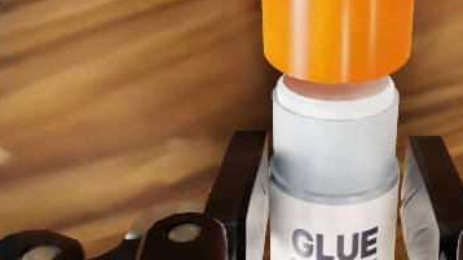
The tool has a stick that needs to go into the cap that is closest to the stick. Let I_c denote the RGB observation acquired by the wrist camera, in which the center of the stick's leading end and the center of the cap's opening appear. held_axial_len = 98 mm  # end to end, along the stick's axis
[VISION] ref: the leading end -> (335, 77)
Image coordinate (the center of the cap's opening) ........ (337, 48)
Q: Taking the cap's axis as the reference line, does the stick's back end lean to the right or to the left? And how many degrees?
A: 0.3 degrees left

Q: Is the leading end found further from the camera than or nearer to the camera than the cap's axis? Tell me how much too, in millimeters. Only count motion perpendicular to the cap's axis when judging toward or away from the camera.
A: 0.1 mm further

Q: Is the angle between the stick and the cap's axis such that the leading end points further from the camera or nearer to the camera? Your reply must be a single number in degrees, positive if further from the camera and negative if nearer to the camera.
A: 5.7

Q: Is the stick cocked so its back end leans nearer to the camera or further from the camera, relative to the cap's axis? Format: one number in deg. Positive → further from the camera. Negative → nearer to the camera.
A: -5.7
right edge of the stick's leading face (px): (395, 78)
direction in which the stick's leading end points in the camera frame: [0.00, -0.92, -0.38]
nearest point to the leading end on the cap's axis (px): (336, 78)
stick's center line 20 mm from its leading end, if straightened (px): (334, 162)
